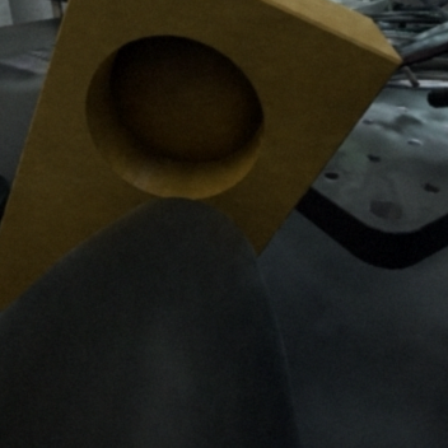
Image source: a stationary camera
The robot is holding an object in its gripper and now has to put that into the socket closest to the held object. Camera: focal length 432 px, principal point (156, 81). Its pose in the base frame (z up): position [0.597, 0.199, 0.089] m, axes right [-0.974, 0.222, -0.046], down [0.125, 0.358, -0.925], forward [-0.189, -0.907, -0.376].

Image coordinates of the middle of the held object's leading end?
(185, 256)

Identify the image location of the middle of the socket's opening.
(170, 123)

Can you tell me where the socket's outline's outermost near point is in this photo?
(197, 40)

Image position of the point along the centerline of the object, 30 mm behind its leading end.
(125, 429)

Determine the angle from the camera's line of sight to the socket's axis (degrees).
31.0°

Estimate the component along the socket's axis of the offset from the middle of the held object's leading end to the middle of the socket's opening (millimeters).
15.1 mm

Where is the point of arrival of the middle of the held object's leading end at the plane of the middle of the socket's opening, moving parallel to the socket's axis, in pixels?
(200, 202)

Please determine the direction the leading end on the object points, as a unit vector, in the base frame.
[-0.49, -0.87, -0.11]

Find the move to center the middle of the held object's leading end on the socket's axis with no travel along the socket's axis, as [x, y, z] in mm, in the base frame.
[5.1, -2.7, 17.9]

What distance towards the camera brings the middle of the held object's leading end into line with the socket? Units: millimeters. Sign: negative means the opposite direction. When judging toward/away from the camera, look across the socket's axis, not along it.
15.3

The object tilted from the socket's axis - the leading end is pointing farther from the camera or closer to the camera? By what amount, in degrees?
Farther, 5.5°

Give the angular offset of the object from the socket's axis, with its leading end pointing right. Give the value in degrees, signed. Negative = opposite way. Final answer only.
3.4

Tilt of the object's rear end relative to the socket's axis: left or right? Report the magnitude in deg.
Left, 3.4°

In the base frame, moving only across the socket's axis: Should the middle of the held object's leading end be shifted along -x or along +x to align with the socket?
+x
